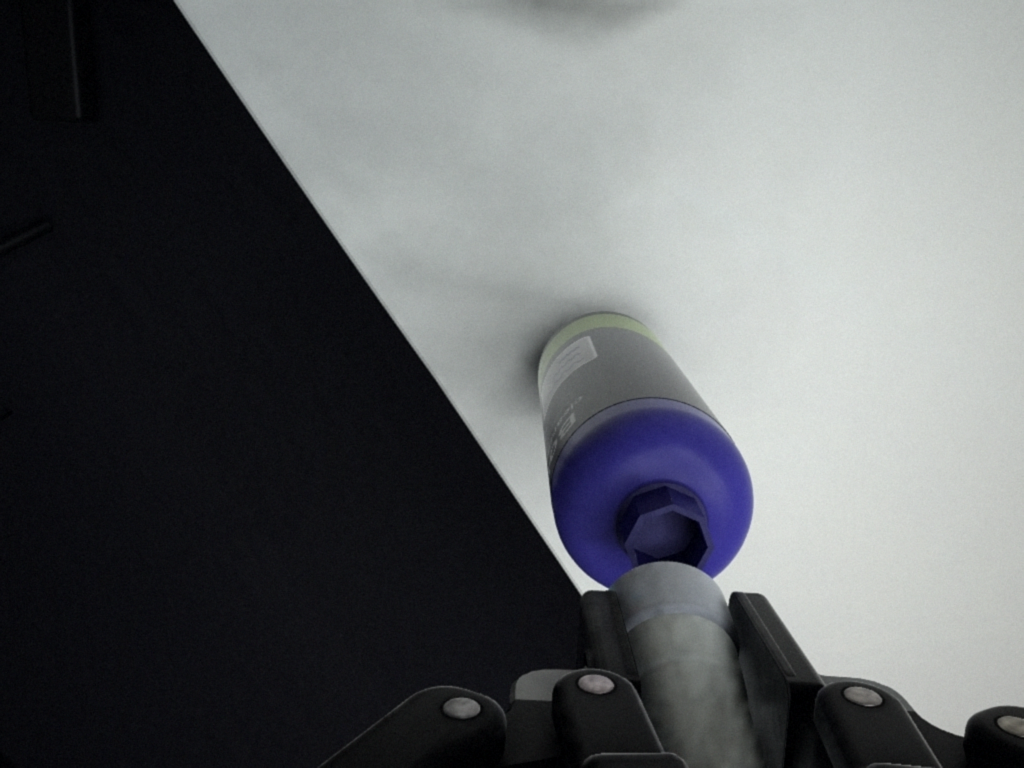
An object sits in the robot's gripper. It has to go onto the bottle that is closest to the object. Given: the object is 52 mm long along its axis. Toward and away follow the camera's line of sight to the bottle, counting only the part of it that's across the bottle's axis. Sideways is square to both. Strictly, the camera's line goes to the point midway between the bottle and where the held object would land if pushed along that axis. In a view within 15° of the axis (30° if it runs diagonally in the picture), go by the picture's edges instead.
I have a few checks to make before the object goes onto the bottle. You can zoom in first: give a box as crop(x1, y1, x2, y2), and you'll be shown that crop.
crop(490, 408, 850, 768)
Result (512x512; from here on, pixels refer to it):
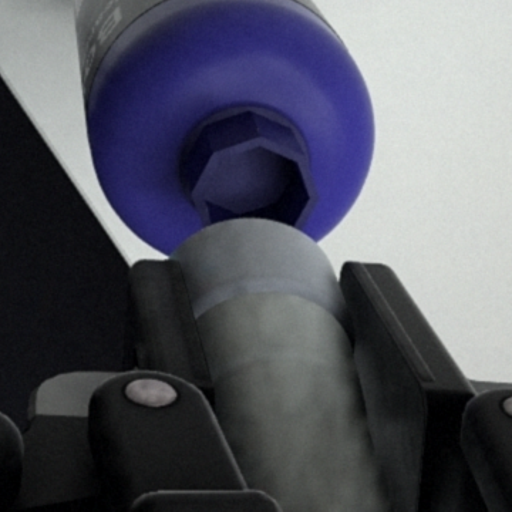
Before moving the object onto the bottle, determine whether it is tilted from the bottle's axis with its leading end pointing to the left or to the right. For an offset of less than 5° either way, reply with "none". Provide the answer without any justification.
none
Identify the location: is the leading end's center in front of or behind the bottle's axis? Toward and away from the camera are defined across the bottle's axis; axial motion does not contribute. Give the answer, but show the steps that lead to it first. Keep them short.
Leading end at (244, 294), bottle at (255, 195)
Gap along the axis ≈ 23.9 mm
Pushed straight on, it lands at (219, 215)
Its miss has a component of 7.4 px away from the viewer
Scale that way ≈ 5.86 px/mm
Offset = 7.4 / 5.86 = 1.3 mm
Answer: Behind
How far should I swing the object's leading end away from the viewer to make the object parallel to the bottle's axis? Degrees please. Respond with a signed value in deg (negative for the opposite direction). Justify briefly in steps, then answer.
If it were straight, the object would be seen about 31° from end-on
It's seen about 37° from end-on
Its rear end leans 37 - 31 = 6° away from the viewer, so its leading end points toward the viewer
Answer: 6
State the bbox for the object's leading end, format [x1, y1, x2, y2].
[153, 216, 336, 368]
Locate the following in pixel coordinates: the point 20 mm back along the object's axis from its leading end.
(268, 392)
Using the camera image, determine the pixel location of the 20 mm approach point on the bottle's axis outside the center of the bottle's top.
(279, 258)
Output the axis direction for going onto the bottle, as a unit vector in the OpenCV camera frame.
[0.00, -0.26, 0.96]
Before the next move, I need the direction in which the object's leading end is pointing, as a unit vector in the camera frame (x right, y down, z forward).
[0.01, -0.36, 0.93]
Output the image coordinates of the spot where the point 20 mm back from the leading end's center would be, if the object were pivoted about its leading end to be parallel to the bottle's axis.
(271, 378)
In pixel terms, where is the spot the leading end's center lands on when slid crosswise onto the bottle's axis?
(285, 272)
